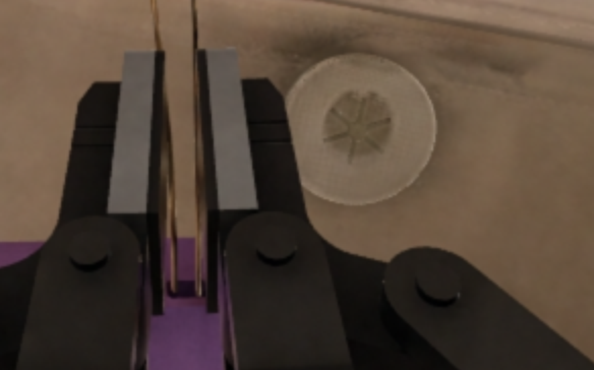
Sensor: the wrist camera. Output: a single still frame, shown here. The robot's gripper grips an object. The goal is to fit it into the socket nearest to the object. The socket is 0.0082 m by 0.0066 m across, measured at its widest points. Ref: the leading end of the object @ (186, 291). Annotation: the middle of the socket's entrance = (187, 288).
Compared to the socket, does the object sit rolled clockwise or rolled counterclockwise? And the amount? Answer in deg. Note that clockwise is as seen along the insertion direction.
Unclear from this view: probably between 24 degrees clockwise and 5 degrees counterclockwise. A closer look or another angle would help.
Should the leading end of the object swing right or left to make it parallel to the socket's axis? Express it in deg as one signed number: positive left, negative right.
1
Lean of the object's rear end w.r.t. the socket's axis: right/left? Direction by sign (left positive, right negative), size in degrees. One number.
1
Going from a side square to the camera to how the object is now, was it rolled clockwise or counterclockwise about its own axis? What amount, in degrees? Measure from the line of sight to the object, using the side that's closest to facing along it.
Hard to tell from this view: probably between 25 degrees clockwise and 4 degrees counterclockwise. A closer look or another angle would help.
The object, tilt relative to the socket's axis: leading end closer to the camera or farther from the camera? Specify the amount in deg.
1 degree closer
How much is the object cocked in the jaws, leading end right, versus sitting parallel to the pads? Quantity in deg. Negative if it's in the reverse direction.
2
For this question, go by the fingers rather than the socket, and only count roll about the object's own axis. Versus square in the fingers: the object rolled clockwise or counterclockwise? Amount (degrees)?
Unclear from this view: somewhere between 22 degrees clockwise and 6 degrees counterclockwise. I'd look again from closer, or from another side.
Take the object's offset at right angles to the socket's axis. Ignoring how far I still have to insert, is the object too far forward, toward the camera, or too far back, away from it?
It's too far forward.
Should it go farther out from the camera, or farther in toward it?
Farther out from the camera, 2.6 mm.
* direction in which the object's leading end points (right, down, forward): [0.05, 0.99, 0.13]
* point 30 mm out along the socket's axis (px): (181, 133)
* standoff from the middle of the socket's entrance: 0.9 mm
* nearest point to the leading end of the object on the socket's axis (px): (187, 284)
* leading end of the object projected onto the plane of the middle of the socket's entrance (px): (186, 296)
